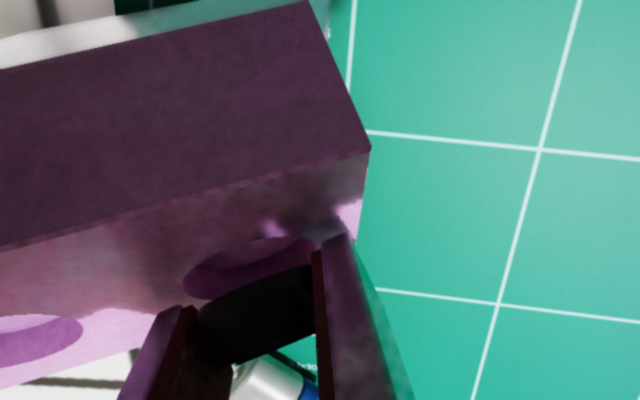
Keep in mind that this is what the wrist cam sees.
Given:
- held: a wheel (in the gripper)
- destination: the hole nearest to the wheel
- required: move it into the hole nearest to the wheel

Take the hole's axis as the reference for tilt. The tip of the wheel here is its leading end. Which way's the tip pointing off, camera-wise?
Toward the camera.
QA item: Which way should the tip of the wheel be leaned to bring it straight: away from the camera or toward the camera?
The tip should be leaned 13.1° away from the camera.
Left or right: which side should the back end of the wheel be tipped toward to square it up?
Left
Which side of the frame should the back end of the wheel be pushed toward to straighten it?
Left
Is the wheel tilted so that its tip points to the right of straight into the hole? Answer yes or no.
no
